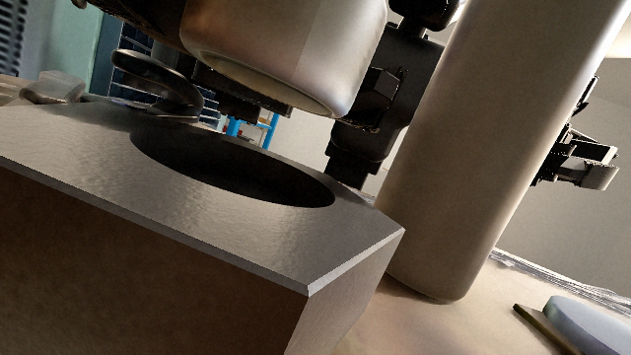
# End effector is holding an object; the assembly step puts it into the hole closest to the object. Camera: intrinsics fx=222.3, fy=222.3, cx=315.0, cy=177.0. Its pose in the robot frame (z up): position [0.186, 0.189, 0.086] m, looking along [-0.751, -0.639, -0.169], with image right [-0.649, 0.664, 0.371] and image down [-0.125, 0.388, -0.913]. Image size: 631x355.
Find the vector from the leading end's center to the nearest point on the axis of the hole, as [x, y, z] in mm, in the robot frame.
[6.5, 13.3, 0.0]

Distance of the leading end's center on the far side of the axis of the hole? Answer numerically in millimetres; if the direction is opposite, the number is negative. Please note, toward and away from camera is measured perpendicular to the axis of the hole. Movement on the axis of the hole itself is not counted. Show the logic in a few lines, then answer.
Leading end at (269, 89), hole at (248, 163)
Gap along the axis ≈ 26.3 mm
Pushed straight in, it lands at (246, 154)
Its miss has a component of 7.8 px away from the camera
Scale that way ≈ 0.53 px/mm
Offset = 7.8 / 0.53 = 14.7 mm
Final answer: 14.7

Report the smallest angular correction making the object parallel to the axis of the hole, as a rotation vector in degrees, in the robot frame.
[-1, 1, 0]

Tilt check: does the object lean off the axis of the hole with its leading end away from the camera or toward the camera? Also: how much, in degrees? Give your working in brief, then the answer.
If it were straight, the object would be seen about 96° from end-on
It's seen about 97° from end-on
Its upper end leans 97 - 96 = 1° away from the camera, so its leading end points toward the camera
Final answer: 1° toward

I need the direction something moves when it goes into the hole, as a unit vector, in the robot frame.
[0.00, 0.00, -1.00]

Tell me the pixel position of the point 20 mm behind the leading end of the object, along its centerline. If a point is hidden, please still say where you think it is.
(287, 36)

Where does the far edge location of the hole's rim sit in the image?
(252, 149)

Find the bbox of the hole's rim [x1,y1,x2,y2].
[129, 127, 335, 207]

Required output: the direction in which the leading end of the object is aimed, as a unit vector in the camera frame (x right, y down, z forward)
[-0.37, 0.92, 0.15]
